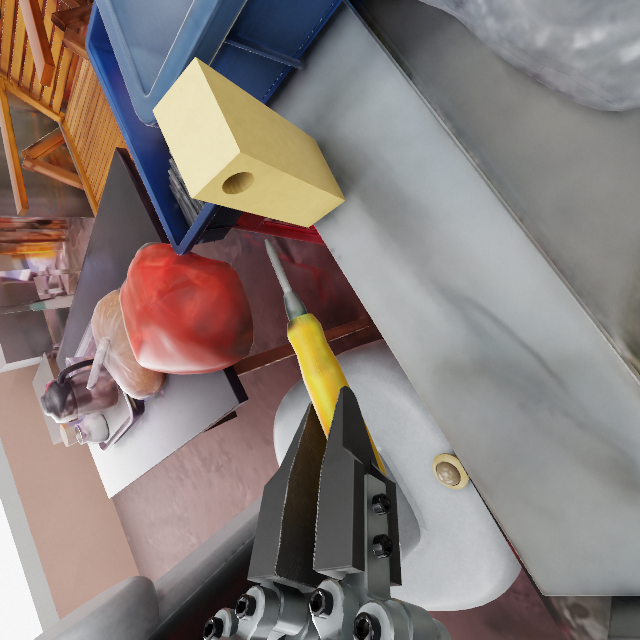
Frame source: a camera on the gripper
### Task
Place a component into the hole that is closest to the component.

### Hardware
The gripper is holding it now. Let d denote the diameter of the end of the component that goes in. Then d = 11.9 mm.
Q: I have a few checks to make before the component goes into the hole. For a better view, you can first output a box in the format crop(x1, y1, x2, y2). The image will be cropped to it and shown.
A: crop(140, 120, 370, 350)
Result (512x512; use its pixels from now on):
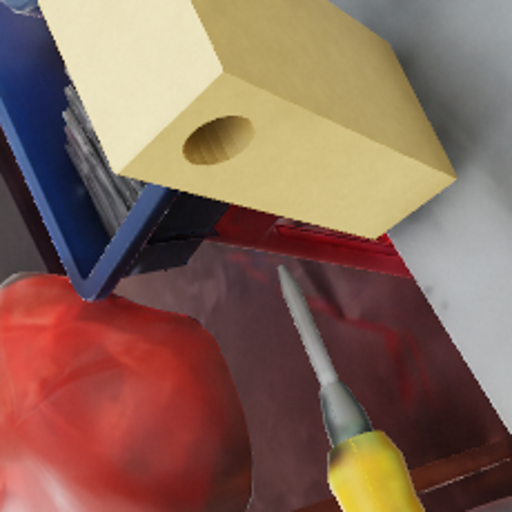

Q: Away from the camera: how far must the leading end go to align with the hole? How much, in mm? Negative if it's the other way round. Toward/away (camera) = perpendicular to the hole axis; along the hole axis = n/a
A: -4.0

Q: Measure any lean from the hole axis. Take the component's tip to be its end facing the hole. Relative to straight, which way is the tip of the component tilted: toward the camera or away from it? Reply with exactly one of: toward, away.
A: away

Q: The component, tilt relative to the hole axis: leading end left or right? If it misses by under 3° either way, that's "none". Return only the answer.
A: none

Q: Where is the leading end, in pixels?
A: [281, 267]

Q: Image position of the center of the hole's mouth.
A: [219, 141]

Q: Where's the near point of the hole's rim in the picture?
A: [209, 120]

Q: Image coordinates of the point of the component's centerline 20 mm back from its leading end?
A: [319, 358]

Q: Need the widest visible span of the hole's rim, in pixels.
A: 76

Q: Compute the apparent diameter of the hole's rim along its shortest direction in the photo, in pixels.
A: 43

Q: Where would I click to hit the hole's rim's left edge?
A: [183, 157]

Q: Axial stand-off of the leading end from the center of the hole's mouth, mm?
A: 26.4 mm

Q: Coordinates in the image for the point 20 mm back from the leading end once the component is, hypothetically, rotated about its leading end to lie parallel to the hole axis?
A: [324, 359]

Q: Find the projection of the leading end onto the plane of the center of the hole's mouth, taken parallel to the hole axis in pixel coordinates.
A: [227, 150]
